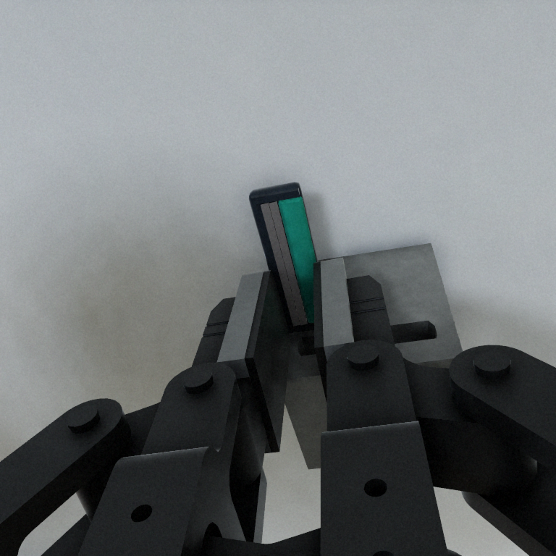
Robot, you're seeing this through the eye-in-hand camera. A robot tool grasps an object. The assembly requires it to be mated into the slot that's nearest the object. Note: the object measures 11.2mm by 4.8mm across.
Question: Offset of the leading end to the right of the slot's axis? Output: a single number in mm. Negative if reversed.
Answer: -2.0

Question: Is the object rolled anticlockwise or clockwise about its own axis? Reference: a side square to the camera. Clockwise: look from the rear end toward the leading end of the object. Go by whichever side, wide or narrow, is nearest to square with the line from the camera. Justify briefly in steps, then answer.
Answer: Across its leading end, its midline runs from (286, 328) to (330, 322)
Square to the camera, that would run from (286, 330) to (330, 319)
So it's rolled about 10° clockwise
Answer: Clockwise

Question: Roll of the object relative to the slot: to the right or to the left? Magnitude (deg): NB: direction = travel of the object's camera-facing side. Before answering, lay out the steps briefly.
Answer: Across its leading end, its midline runs from (286, 328) to (330, 322)
Matched to the slot, that would run from (286, 328) to (330, 321)
So it's rolled about 2° to the left
Answer: Left, 2°

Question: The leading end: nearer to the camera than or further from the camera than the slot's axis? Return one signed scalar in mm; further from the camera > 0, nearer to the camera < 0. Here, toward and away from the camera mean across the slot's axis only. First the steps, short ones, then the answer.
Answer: Leading end at (308, 325), slot at (321, 344)
Gap along the axis ≈ 4.2 mm
Pushed straight in, it lands at (310, 335)
Its miss has a component of 10.5 px further from the camera
Scale that way ≈ 3.18 px/mm
Offset = 10.5 / 3.18 = 3.3 mm
Answer: 3.3

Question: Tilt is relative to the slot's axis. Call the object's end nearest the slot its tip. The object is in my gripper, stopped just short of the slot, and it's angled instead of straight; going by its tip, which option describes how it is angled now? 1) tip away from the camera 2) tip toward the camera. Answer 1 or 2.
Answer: 2

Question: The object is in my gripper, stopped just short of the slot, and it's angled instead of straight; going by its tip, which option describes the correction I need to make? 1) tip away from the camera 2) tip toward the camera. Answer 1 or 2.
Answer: 1
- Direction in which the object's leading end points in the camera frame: [0.22, 0.79, 0.58]
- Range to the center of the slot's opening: 14.6 cm
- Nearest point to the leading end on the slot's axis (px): (318, 333)
